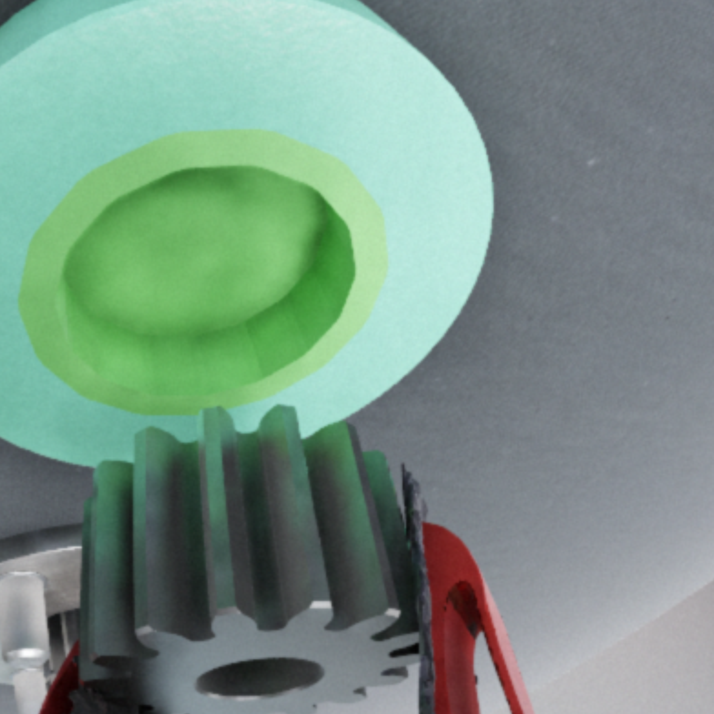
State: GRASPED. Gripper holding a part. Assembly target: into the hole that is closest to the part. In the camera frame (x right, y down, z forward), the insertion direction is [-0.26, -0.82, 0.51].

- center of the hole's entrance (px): [209, 296]
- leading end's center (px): [239, 505]
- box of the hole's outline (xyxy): [56, 165, 354, 395]
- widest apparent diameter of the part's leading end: 304 px
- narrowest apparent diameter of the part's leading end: 173 px
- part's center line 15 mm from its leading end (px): [250, 604]
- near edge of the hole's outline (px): [181, 169]
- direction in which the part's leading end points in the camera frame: [-0.14, -0.80, 0.59]

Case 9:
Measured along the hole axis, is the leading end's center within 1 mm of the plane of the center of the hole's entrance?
no
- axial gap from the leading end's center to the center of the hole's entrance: 30 mm
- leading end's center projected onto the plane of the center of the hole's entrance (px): [201, 351]

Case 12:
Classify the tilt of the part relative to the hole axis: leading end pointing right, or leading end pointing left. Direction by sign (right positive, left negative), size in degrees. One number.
+7

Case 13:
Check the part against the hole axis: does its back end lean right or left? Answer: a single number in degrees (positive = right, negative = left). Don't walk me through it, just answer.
-7

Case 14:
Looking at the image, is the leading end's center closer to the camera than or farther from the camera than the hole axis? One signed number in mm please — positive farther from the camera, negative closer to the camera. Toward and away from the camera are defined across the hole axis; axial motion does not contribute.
+11

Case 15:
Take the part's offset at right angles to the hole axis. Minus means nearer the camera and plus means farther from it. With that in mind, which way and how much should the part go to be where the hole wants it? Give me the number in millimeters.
-11 mm

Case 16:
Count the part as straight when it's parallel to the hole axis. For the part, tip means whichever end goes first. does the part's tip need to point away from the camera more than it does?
no

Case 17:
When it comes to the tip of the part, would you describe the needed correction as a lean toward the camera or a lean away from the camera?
Toward
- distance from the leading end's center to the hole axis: 12 mm
